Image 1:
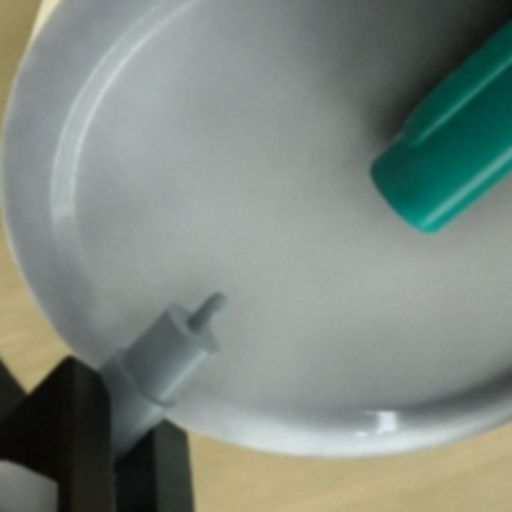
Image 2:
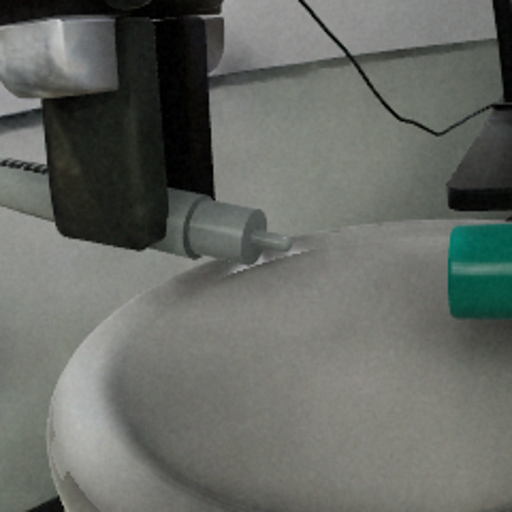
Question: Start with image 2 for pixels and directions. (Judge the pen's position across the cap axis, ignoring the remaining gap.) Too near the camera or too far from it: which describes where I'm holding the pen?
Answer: Too far from it.
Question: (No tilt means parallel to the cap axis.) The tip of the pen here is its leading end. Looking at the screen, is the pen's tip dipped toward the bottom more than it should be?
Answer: Yes
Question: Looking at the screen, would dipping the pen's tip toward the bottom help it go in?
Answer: No
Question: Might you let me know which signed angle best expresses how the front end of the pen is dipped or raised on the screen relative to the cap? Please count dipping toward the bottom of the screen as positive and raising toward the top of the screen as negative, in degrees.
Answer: +11°
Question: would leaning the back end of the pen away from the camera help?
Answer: yes
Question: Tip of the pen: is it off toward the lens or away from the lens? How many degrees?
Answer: Away from the lens, 3°
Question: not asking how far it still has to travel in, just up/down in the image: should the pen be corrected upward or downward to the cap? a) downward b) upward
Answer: a
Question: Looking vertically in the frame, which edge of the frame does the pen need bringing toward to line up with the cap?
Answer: The bottom edge
